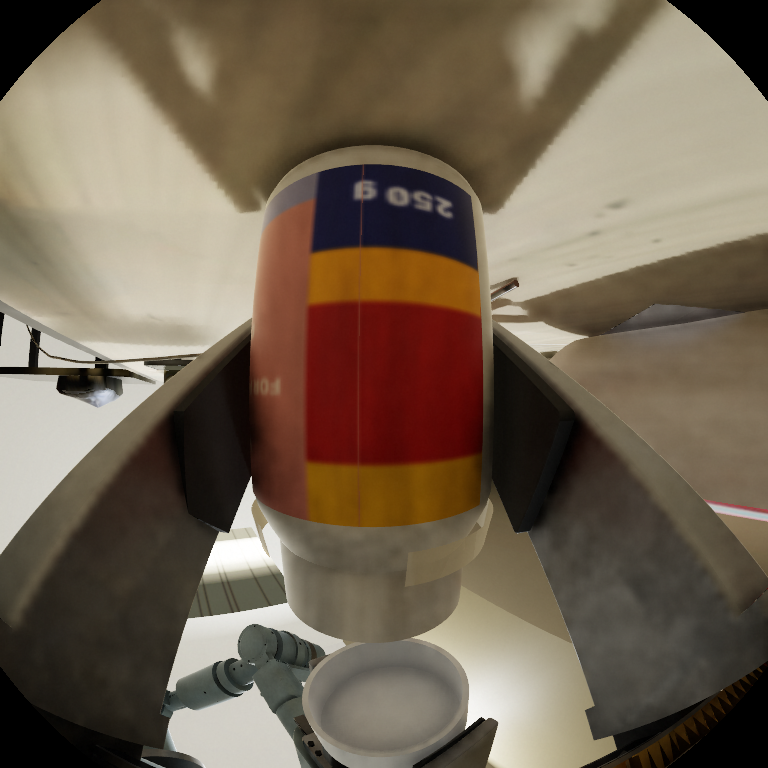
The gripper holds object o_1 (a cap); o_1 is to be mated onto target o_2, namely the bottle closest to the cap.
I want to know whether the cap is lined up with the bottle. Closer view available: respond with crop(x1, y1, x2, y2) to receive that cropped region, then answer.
crop(250, 438, 580, 768)
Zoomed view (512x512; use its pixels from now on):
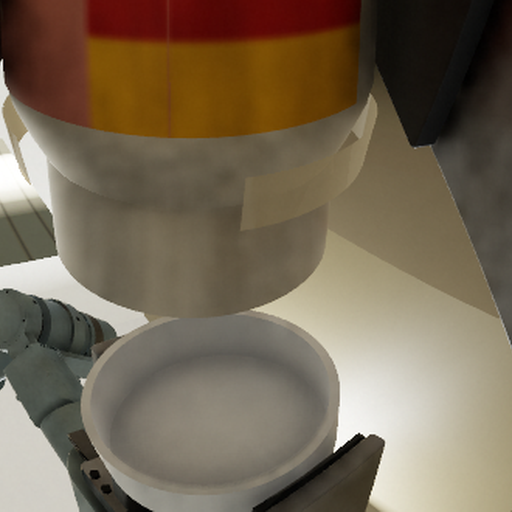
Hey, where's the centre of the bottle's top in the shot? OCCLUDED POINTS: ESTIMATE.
(191, 232)
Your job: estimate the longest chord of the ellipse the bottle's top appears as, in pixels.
270 px
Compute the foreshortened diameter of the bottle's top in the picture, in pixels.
142 px
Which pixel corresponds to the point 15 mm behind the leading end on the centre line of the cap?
(216, 423)
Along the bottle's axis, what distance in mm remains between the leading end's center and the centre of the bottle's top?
40 mm
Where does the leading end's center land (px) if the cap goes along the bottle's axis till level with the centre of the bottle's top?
(208, 245)
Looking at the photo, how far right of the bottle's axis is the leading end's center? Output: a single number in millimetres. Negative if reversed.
3
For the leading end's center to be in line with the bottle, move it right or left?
left
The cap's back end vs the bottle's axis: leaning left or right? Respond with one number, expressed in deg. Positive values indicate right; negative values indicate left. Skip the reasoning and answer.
7
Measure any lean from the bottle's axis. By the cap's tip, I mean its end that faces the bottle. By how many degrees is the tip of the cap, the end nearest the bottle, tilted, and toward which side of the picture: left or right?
7° to the left
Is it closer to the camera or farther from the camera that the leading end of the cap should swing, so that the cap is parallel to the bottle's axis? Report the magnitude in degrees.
farther, 5 degrees
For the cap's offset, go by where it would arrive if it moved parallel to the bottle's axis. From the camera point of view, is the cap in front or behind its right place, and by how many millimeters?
In front, 4 mm
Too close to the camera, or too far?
Too close.
